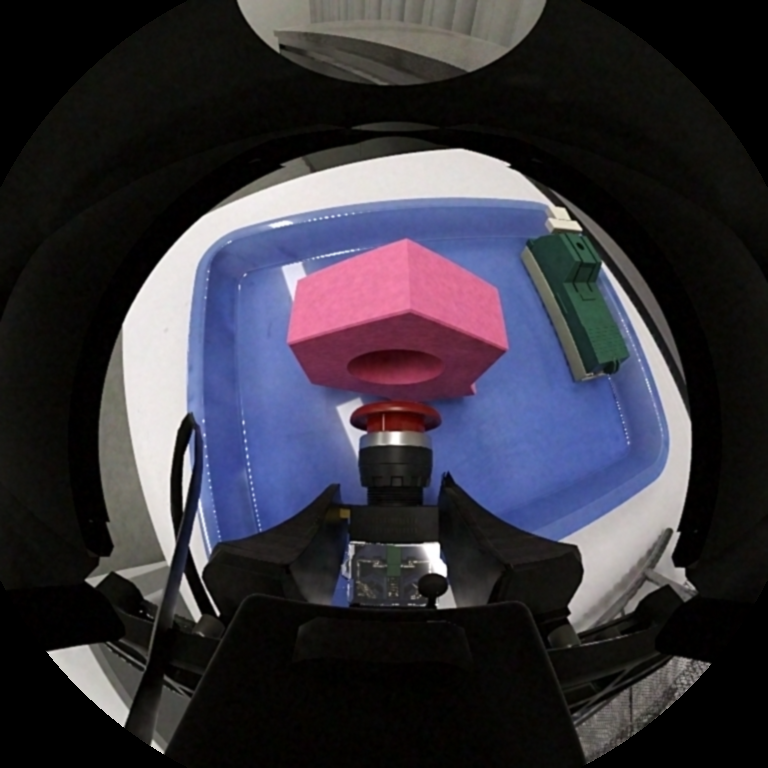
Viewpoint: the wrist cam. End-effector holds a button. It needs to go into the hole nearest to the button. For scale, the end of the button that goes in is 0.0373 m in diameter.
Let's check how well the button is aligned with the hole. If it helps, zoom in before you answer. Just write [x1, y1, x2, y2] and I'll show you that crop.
[230, 270, 630, 670]
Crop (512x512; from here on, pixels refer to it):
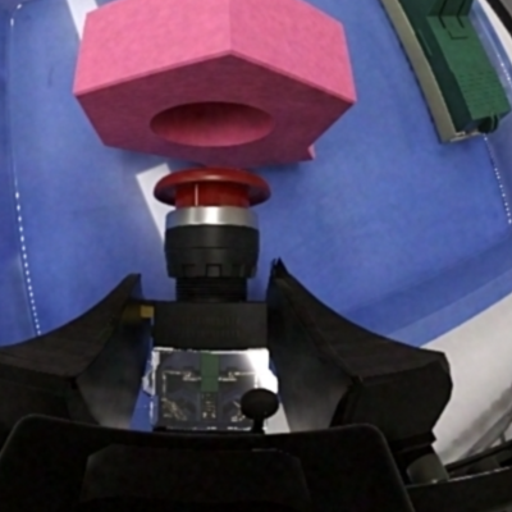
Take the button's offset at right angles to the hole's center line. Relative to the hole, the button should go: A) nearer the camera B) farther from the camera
A
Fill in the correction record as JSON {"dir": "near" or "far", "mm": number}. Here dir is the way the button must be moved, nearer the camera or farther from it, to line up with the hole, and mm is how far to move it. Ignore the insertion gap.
{"dir": "near", "mm": 5}
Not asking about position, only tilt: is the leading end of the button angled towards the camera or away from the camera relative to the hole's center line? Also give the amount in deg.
5° away
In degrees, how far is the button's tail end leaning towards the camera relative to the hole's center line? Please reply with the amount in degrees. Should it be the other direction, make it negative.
5
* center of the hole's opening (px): (212, 127)
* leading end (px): (212, 179)
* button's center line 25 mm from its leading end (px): (211, 257)
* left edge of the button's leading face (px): (163, 178)
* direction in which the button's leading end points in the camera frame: [0.02, -0.92, 0.39]
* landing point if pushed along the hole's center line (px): (211, 132)
